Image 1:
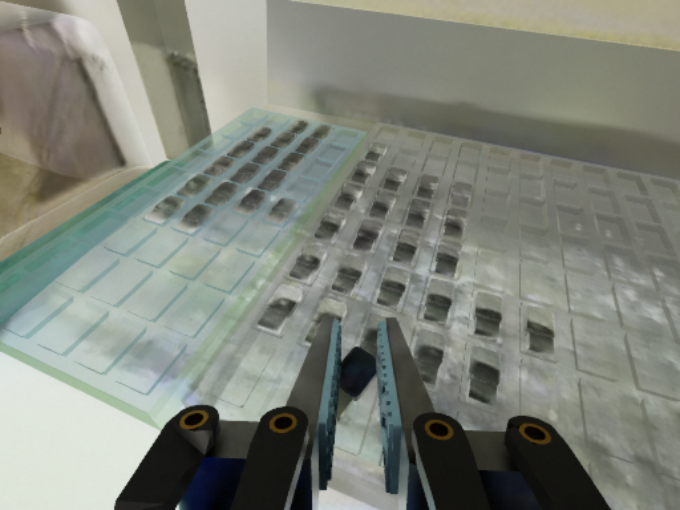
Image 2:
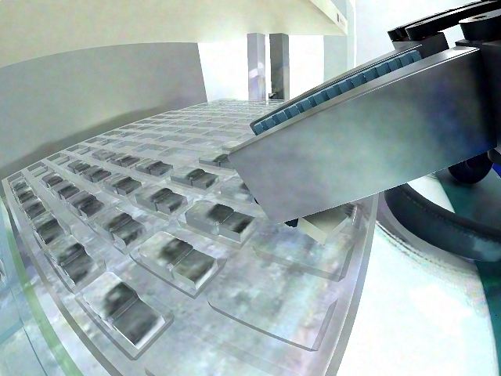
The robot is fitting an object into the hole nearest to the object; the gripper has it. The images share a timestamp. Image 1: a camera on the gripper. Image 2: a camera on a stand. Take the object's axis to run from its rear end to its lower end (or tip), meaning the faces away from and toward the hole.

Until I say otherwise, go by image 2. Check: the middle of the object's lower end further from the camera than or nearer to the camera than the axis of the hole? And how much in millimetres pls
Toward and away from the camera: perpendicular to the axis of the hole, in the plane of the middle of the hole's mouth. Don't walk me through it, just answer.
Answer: Nearer, 2 mm
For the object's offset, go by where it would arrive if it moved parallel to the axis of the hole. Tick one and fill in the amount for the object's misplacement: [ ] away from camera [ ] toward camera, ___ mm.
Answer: Toward camera, 2 mm
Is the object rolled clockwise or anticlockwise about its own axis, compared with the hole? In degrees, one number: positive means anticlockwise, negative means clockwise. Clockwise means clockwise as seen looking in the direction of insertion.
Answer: -19.0
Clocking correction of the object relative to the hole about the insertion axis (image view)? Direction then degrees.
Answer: CCW 19.0 deg
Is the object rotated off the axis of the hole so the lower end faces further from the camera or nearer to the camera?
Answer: Further
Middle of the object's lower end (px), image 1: (348, 385)
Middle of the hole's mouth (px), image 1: (350, 408)
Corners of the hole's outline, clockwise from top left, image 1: (343, 367), (382, 381), (359, 457), (315, 438)
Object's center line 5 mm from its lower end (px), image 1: (348, 381)
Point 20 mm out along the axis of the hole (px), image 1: (353, 387)
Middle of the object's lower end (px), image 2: (297, 214)
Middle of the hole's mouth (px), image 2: (305, 244)
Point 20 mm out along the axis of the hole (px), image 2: (310, 196)
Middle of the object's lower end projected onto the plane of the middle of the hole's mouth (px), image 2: (294, 247)
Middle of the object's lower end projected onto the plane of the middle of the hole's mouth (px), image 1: (347, 399)
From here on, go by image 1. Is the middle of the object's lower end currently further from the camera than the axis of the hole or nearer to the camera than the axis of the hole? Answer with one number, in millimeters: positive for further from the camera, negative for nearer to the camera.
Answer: +4
